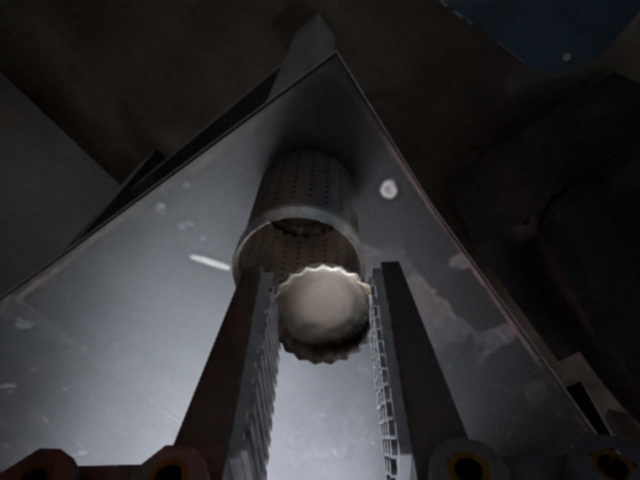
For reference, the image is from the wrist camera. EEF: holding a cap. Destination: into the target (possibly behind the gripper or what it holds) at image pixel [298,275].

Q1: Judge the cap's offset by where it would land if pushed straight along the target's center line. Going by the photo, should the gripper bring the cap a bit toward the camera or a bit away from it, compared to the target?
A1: A bit toward the camera, 1.5 mm.
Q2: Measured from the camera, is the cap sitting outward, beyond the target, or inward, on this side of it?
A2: Outward
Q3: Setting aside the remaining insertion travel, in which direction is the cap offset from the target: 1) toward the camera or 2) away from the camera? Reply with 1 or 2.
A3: 2
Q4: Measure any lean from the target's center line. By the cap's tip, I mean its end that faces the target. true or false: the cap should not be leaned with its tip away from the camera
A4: true
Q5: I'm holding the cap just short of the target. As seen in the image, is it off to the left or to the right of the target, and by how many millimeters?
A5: To the right, 7.5 mm
